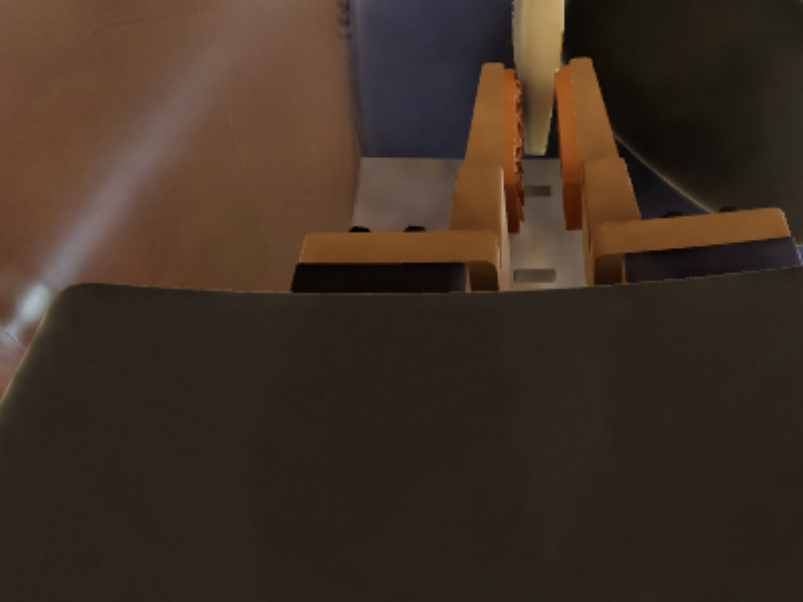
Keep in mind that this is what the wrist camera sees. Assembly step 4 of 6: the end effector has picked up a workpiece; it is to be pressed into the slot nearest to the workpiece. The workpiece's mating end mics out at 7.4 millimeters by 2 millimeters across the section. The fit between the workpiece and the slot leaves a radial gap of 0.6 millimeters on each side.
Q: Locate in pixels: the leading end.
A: (534, 152)
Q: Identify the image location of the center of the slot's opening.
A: (533, 191)
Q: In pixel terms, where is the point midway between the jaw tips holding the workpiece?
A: (538, 89)
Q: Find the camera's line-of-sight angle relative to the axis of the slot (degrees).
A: 37°
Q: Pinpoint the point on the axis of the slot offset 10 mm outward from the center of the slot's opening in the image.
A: (533, 163)
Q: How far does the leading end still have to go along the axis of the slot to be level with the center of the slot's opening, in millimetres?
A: 14 mm
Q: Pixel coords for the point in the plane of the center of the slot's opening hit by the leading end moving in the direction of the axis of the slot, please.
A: (533, 191)
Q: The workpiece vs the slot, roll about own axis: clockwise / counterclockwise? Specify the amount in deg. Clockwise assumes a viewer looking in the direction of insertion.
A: clockwise, 1°
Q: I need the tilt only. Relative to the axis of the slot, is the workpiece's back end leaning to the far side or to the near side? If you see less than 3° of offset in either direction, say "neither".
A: far side
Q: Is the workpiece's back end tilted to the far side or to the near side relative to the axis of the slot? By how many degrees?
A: far side, 8°
